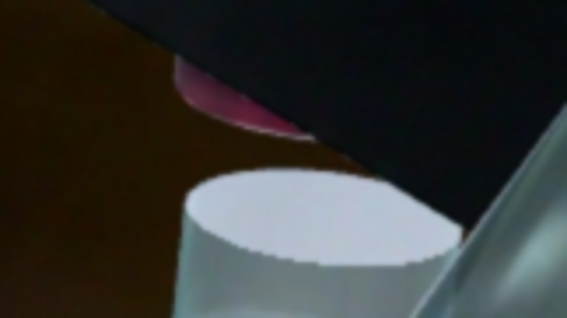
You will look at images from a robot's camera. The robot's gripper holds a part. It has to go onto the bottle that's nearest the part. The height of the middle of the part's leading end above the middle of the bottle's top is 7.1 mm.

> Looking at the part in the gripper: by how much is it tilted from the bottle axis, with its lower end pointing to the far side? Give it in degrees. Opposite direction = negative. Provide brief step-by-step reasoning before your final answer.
If it were straight, the part would be seen about 72° from end-on
It's seen about 76° from end-on
Its rear end leans 76 - 72 = 4° to the far side, so its lower end points to the near side
Final answer: -4
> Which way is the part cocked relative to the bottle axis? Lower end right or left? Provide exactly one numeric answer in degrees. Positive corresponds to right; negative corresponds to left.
1
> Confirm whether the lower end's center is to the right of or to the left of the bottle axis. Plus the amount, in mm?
0.5 mm left
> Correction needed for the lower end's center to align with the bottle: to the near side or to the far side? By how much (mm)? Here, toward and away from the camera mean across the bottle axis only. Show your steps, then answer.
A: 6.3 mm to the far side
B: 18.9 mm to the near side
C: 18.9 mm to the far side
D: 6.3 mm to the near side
Lower end at [330, 106], bottle at [324, 216]
Gap along the axis ≈ 7.1 mm
Pushed straight on, it lands at [321, 189]
Its miss has a component of 25.8 px to the far side
Scale that way ≈ 4.08 px/mm
Offset = 25.8 / 4.08 = 6.3 mm
Final answer: D
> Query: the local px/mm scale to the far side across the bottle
4.1
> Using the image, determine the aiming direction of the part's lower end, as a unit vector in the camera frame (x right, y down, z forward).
[-0.10, 0.97, 0.22]
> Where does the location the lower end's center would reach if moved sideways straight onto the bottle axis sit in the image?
[333, 131]
